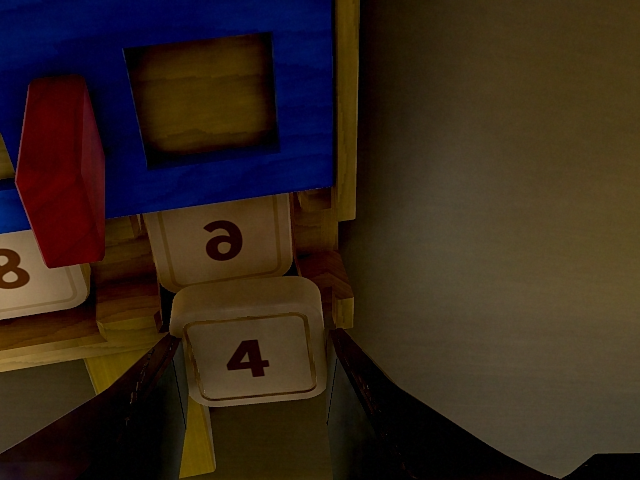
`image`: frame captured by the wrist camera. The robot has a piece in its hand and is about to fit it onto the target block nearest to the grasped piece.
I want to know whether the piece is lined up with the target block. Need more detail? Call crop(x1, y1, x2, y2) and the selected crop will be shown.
crop(30, 100, 330, 400)
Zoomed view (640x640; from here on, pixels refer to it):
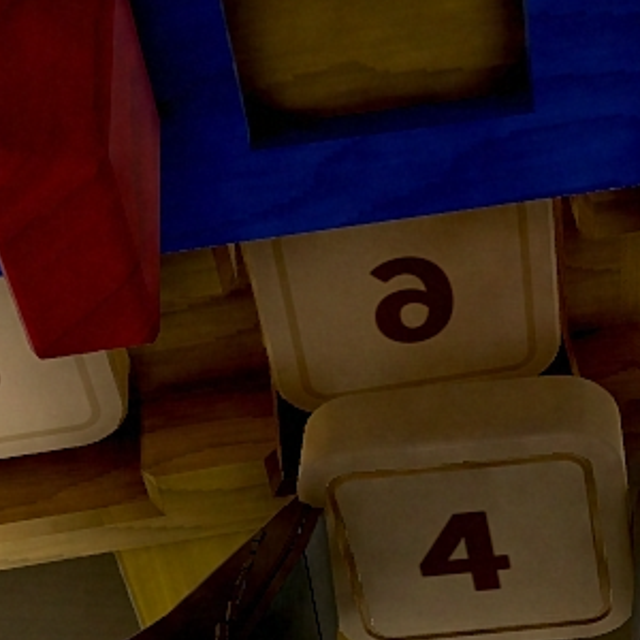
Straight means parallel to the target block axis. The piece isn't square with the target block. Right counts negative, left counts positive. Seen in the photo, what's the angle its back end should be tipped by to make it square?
-9°
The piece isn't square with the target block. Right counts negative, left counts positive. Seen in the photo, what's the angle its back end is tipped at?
9°
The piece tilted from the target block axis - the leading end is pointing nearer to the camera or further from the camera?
further
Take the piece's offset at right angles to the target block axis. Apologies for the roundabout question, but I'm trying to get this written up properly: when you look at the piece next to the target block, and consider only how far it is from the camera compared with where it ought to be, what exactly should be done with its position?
Move it closer to the camera
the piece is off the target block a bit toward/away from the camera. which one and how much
away, 11.5 mm
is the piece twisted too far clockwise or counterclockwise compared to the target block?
counterclockwise
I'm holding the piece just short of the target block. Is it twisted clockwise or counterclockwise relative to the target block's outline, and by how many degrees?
Counterclockwise, 3 degrees.
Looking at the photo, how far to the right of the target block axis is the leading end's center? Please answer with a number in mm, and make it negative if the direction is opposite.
2.8
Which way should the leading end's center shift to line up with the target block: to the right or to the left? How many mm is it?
2.8 mm left
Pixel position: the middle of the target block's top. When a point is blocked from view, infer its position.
(410, 299)
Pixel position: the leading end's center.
(475, 490)
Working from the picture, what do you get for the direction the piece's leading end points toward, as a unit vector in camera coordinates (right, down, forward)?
[-0.05, -0.65, 0.76]
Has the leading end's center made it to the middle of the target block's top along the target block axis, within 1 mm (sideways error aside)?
no
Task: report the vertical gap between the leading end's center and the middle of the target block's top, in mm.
14.6
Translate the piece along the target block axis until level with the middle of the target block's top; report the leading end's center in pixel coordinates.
(454, 379)
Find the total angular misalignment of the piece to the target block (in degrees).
9
